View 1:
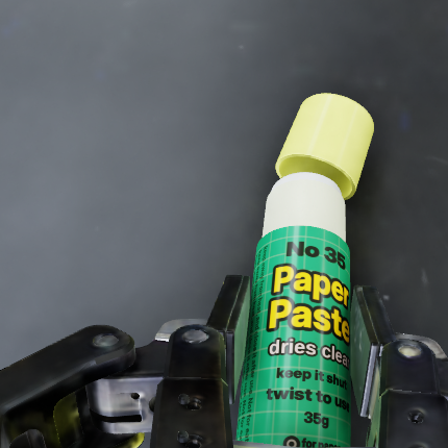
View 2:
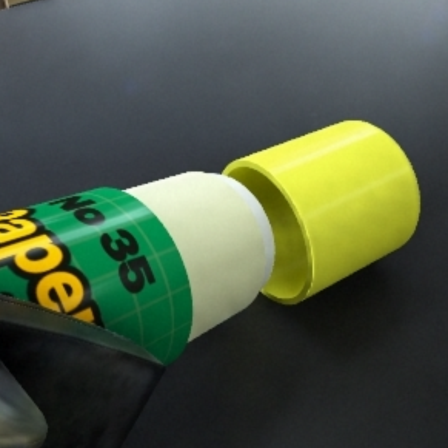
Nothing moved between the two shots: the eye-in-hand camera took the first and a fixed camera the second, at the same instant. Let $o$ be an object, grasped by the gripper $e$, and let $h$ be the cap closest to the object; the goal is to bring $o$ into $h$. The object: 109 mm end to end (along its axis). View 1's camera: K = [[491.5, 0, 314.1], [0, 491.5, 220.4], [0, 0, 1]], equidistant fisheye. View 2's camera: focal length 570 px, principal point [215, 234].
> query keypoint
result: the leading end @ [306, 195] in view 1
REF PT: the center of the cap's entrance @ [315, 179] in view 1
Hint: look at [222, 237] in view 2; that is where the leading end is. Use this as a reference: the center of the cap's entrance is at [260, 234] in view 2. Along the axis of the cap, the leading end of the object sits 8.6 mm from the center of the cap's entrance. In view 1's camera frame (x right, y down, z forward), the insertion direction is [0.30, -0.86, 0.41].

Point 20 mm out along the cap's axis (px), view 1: [297, 227]
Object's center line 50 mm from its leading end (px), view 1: [299, 325]
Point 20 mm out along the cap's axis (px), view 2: [173, 273]
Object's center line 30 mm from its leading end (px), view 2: [96, 291]
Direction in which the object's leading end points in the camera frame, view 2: [0.64, -0.27, 0.72]
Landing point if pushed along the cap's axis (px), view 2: [258, 221]
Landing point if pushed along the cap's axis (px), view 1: [313, 175]

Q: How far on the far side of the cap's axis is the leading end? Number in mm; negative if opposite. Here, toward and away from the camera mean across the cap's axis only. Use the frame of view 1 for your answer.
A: -2.6

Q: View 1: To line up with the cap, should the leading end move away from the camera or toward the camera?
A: Away

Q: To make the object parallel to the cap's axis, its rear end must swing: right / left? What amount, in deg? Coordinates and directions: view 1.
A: Left, 13°

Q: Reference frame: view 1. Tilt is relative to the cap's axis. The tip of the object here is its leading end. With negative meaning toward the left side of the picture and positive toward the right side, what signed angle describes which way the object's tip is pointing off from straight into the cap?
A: -13°

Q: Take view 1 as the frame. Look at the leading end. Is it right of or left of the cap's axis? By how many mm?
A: Left, 1.0 mm

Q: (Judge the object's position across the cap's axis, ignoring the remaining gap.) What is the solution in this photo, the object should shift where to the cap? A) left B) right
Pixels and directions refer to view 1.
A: B

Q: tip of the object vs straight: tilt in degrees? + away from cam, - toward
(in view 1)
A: +16°
